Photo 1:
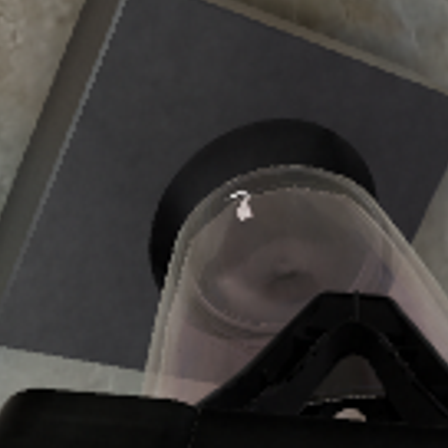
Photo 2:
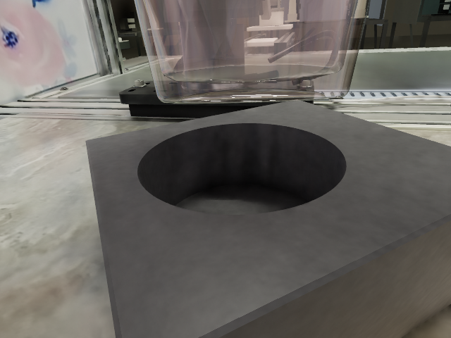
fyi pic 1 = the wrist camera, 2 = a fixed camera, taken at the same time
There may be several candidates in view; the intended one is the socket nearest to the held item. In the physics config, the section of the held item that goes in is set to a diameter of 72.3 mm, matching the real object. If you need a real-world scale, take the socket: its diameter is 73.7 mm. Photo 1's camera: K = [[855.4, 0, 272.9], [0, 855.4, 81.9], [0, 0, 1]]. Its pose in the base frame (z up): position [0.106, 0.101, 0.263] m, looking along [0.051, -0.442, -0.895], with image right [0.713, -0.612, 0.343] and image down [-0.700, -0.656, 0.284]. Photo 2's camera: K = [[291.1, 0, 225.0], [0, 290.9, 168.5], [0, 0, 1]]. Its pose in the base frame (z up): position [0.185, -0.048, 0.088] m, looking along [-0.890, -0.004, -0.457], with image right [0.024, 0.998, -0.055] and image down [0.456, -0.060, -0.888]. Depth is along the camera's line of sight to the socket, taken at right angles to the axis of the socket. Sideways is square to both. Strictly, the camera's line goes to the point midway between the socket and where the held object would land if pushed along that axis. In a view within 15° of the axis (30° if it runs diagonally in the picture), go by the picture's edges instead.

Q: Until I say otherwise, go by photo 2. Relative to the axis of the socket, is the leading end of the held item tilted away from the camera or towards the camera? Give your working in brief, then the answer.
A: If it were straight, the held item would be seen about 76° from end-on
It's seen about 91° from end-on
Its rear end leans 91 - 76 = 15° away from the camera, so its leading end points towards the camera
Answer: Towards

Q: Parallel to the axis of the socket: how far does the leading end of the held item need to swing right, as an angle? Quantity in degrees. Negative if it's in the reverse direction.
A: 1

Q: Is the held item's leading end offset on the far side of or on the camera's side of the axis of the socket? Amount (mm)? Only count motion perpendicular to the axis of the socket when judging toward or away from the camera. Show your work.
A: Photo 2: leading end at (250, 101), socket at (239, 155)
Photo 1: leading end at (282, 256), socket at (268, 233)
Let g be the gap along the axis, d the offset away from photo 2's camera, and s the offset to the right in photo 2
s ≈ 4.4 mm
In photo 2 it looks 18.2 mm out along the axis: 0.91 g + 0.42 d - 0.01 s = 18.2
In photo 1 it looks -0.8 mm across the axis (right is positive): -1.0 d - 0.06 s = -0.8
Solving: g = 19.8 mm, d = 0.5 mm
Answer: Far side, 0.5 mm
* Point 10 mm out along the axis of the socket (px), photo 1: (280, 248)
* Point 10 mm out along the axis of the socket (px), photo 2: (238, 129)
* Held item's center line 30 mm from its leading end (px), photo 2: (249, 4)
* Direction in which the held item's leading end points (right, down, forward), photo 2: [0.03, 0.98, 0.20]
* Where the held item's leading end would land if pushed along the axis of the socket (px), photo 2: (251, 154)
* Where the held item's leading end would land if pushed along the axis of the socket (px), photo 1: (259, 225)
